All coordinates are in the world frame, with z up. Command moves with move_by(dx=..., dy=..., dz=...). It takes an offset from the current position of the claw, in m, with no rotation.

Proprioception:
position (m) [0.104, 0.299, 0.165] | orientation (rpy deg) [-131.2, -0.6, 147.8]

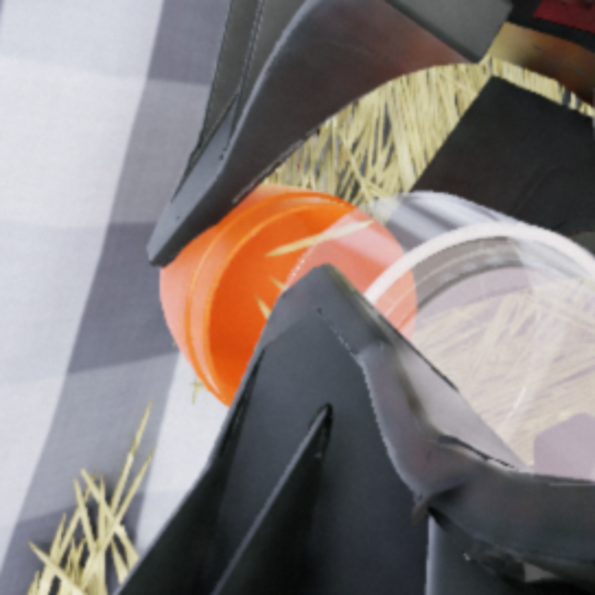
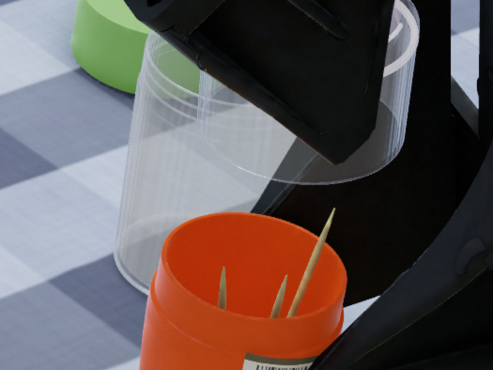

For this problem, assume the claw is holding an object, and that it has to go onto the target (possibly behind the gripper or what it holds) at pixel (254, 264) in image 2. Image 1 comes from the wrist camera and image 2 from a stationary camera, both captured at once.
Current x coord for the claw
0.104 m

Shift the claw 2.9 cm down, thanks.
move_by(dx=0.000, dy=0.000, dz=-0.029)
